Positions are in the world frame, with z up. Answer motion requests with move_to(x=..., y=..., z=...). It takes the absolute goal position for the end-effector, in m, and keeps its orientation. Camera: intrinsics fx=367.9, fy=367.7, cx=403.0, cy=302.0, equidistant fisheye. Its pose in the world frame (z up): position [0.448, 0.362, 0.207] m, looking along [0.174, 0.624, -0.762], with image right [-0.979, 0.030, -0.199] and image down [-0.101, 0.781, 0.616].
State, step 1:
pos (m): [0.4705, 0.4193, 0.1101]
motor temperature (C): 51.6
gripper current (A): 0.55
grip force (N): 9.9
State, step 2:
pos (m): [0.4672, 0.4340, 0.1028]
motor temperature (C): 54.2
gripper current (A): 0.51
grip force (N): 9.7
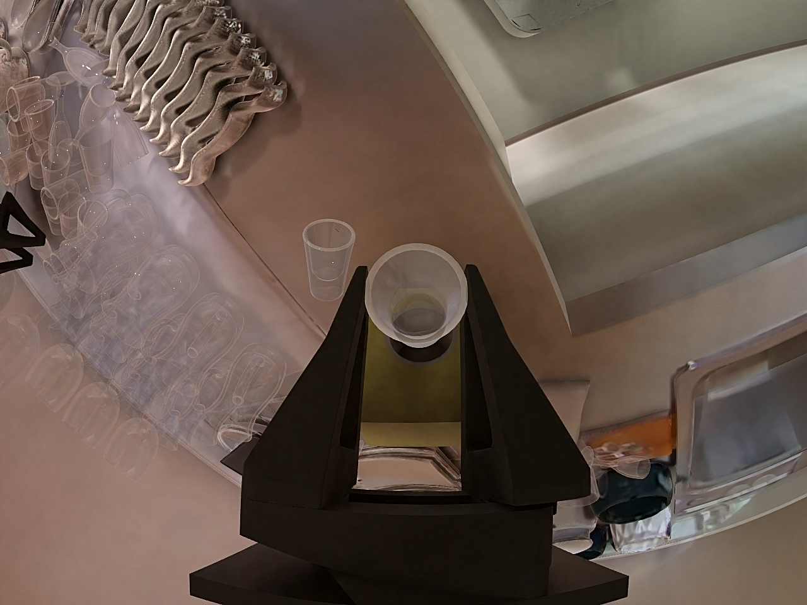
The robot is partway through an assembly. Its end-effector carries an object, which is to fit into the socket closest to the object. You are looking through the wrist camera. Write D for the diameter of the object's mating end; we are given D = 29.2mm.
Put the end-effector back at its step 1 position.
move_to(x=0.4705, y=0.4193, z=0.1101)
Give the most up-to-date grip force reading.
9.7 N
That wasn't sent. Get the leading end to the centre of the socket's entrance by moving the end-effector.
move_to(x=0.4667, y=0.4437, z=0.1006)
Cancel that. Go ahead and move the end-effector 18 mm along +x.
move_to(x=0.4852, y=0.4340, z=0.1028)
